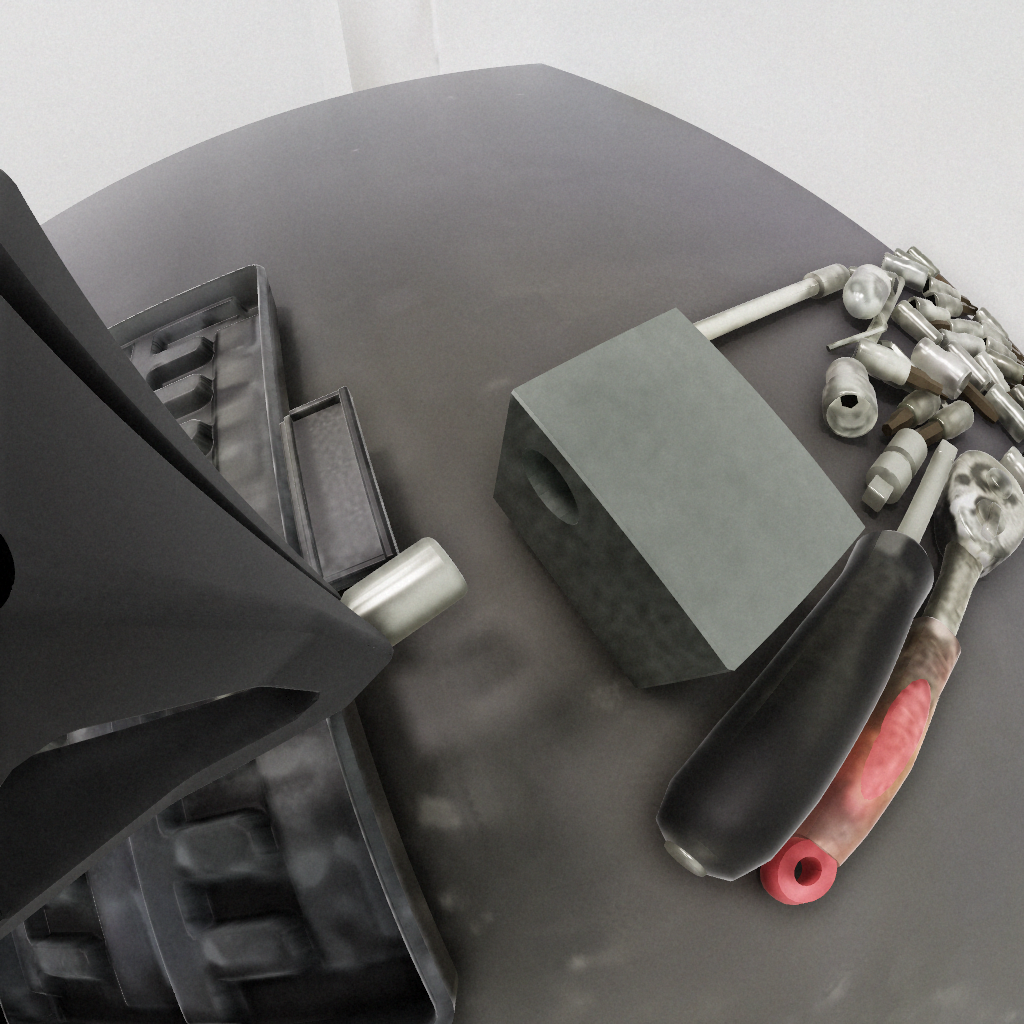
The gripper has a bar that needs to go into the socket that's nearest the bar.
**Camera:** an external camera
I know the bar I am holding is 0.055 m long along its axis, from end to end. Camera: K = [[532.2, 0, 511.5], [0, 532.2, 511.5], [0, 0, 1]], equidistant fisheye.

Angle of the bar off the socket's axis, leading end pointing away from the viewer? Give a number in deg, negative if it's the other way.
-1
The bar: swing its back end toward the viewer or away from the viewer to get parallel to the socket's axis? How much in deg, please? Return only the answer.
toward, 1°
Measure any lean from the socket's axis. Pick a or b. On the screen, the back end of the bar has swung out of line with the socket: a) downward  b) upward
a
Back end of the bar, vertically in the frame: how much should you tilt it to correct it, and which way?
3°, up
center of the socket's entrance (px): (549, 486)
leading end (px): (449, 562)
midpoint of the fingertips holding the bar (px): (341, 650)
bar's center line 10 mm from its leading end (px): (398, 599)
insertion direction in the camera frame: [0.81, -0.51, 0.29]
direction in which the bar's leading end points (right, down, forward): [0.78, -0.56, 0.27]
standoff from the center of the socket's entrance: 21.1 mm
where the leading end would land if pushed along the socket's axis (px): (554, 494)
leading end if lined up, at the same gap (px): (444, 553)
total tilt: 3°
